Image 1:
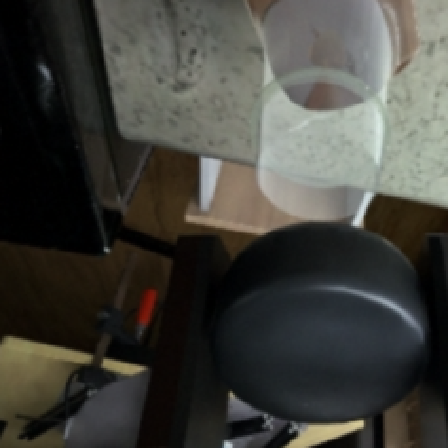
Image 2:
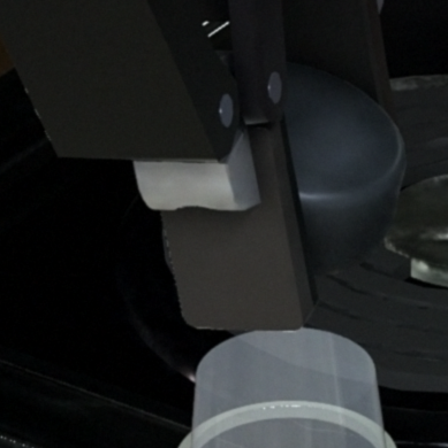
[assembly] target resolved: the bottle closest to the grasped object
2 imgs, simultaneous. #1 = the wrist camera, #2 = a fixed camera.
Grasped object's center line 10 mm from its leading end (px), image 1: (321, 340)
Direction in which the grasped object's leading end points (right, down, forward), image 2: [-0.25, 0.74, 0.62]
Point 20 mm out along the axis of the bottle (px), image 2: (282, 270)
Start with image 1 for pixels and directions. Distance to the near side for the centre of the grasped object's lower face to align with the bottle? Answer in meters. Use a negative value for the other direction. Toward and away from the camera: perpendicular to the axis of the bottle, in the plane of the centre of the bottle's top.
0.0001
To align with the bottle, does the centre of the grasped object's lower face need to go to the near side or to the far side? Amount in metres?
Near side, 0.0001 m
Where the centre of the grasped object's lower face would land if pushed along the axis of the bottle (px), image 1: (329, 182)
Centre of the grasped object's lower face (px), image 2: (272, 201)
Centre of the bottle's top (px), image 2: (285, 371)
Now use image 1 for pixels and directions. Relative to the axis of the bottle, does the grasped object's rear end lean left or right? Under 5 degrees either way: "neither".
neither
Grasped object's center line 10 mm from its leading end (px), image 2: (286, 154)
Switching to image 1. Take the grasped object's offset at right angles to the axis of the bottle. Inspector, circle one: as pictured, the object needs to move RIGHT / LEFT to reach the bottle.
Left
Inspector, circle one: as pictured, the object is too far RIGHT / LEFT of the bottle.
Right
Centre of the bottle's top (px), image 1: (317, 181)
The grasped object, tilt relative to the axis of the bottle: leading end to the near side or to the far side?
Far side
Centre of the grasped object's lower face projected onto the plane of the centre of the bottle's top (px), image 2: (278, 379)
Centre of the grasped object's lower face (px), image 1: (322, 303)
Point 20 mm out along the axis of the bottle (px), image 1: (312, 244)
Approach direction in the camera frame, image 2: [0.02, 0.84, 0.54]
